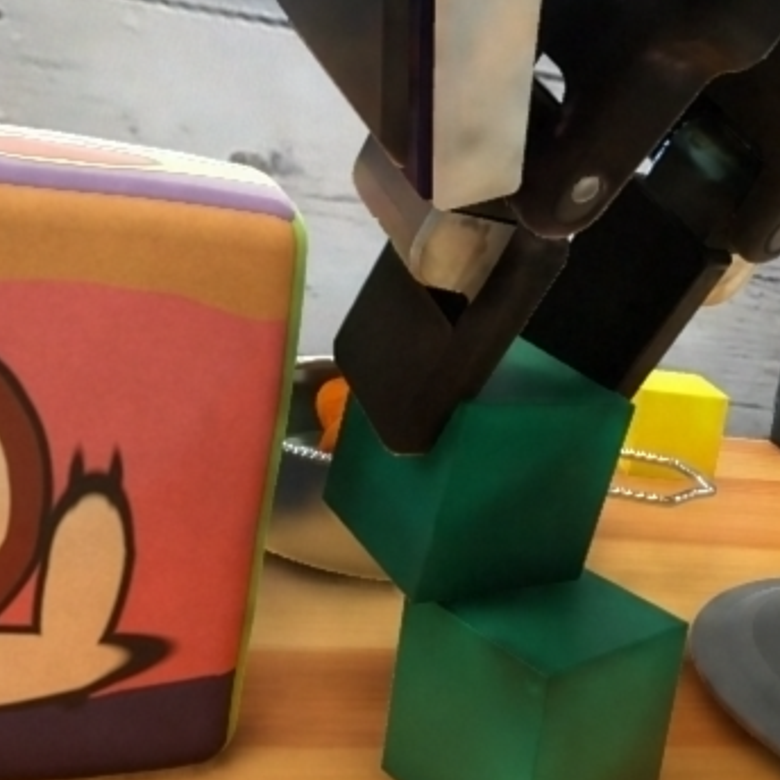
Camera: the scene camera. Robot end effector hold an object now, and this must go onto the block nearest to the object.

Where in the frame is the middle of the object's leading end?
(450, 540)

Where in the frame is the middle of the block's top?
(549, 602)

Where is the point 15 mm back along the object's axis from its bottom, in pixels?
(475, 451)

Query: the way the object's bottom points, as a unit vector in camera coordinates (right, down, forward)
[-0.29, 0.92, 0.25]

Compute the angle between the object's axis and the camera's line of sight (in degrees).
62

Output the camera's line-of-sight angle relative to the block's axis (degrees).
65

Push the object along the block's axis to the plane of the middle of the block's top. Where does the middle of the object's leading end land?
(447, 559)

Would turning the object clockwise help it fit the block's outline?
No.

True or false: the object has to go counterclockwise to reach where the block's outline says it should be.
True.

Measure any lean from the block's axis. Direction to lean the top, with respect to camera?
Away from the camera.

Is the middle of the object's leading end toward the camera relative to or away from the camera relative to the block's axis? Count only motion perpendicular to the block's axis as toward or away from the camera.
Away

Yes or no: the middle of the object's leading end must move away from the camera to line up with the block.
No

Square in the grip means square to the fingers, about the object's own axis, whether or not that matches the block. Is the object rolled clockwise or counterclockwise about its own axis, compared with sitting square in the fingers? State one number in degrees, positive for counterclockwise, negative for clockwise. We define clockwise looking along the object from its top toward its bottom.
-6

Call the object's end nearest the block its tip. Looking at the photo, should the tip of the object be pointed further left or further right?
It should be pointed further right.

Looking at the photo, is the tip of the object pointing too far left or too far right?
It's pointing too far left.

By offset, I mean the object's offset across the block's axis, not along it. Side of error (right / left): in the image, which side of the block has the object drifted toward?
Left
